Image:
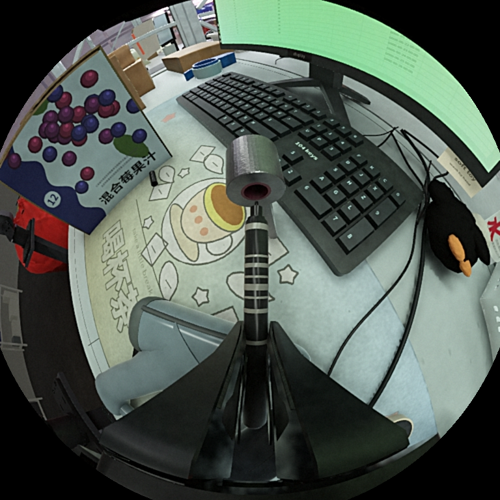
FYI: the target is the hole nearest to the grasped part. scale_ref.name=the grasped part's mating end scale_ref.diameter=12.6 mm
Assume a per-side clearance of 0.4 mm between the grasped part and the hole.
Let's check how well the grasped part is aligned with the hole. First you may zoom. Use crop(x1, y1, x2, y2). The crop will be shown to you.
crop(200, 160, 310, 270)
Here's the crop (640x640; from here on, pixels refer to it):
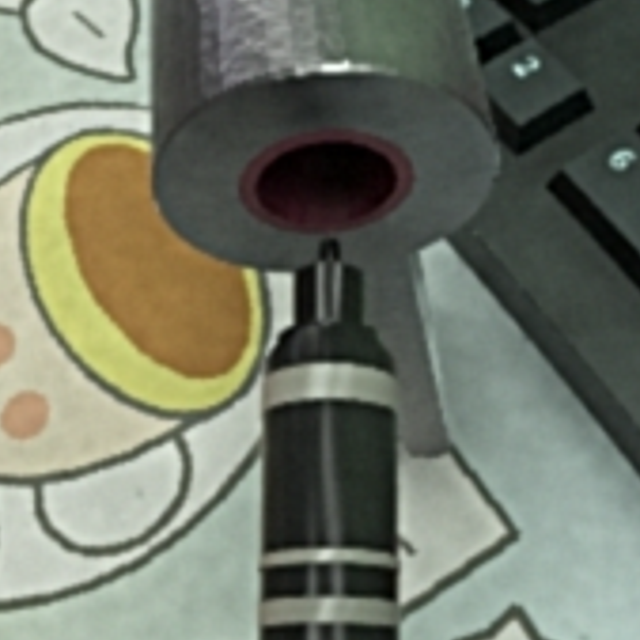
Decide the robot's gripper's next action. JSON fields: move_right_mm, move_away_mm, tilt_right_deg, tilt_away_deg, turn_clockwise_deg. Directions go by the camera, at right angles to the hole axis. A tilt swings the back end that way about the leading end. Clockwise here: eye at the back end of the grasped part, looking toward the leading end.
{"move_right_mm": 0.3, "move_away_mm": -4.8, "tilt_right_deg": 6, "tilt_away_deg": -7, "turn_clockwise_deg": 0}
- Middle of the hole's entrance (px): (326, 185)
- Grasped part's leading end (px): (329, 237)
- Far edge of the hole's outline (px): (331, 224)
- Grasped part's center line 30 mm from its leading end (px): (329, 548)
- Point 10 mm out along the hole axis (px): (337, 275)
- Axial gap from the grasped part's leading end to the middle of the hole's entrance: 0.3 cm
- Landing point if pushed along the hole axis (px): (326, 214)
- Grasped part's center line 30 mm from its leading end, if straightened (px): (361, 536)
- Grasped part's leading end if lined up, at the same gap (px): (329, 208)
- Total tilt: 9°
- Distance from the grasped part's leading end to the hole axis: 0.5 cm
